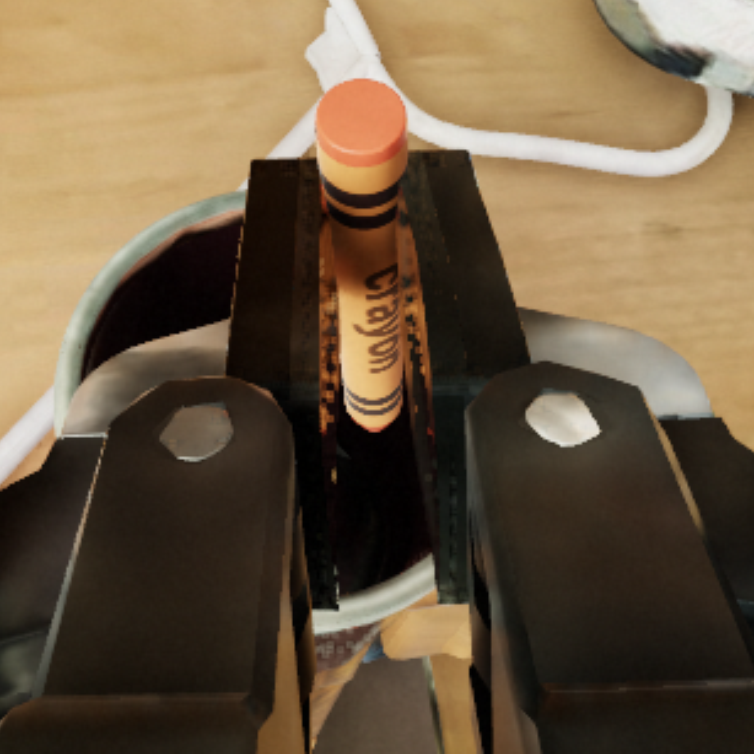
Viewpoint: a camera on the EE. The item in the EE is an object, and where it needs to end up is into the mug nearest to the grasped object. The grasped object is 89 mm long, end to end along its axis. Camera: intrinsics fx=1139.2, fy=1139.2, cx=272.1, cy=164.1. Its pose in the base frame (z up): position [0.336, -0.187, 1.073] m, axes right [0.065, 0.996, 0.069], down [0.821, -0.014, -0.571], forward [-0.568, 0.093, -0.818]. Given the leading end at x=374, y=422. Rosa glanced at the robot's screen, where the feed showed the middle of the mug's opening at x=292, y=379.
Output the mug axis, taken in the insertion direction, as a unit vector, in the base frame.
[0.00, 0.00, -1.00]
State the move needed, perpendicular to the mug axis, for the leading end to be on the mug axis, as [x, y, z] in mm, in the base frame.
[-7.9, -11.9, 0.0]
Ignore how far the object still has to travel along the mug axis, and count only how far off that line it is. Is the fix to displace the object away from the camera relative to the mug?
Yes
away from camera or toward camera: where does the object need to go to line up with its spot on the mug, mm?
away from camera, 3 mm
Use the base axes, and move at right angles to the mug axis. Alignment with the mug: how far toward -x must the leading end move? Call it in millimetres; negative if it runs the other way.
8
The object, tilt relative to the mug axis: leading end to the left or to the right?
right
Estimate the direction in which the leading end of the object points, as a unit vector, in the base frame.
[-0.08, 0.16, -0.98]
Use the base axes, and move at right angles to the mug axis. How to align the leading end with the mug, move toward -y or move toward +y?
-y
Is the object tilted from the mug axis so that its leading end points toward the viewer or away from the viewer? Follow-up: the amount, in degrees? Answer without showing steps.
8 degrees away
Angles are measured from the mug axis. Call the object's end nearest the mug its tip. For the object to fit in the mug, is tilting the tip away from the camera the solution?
No
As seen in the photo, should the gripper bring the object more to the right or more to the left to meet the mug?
It should bring it more to the left.
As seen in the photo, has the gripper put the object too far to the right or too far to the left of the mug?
It has put it too far to the right.
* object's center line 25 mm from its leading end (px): x=372, y=367
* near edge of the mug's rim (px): x=227, y=592
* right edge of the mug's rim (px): x=503, y=442
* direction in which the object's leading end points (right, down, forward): [0.09, 0.49, 0.87]
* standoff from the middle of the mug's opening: 1 mm
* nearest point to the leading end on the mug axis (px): x=293, y=376
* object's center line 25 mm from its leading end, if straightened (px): x=400, y=351
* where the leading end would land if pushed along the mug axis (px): x=373, y=424
